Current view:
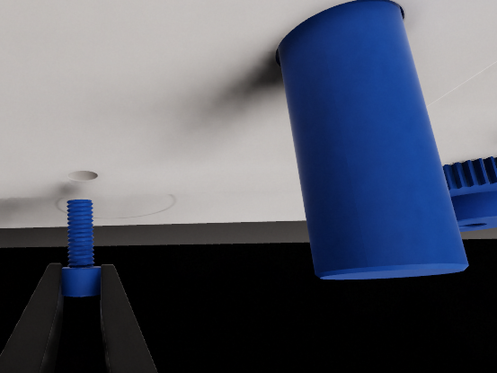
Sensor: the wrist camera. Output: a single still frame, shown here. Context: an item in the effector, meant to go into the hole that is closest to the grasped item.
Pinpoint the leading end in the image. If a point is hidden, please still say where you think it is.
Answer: [79, 200]

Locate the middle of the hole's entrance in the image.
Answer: [82, 176]

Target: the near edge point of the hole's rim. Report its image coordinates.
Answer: [82, 171]

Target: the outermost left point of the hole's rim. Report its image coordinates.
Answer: [67, 176]

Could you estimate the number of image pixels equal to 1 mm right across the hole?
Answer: 3.3

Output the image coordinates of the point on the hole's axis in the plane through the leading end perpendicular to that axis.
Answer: [83, 198]

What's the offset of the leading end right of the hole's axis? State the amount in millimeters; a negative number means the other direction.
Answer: -0.9

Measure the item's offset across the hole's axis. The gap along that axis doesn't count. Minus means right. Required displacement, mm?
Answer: -0.9 mm

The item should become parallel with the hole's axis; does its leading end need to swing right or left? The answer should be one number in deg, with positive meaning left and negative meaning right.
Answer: -1

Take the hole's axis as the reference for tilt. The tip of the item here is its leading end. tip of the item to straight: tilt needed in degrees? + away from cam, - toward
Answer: +9°

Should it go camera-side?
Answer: Yes.
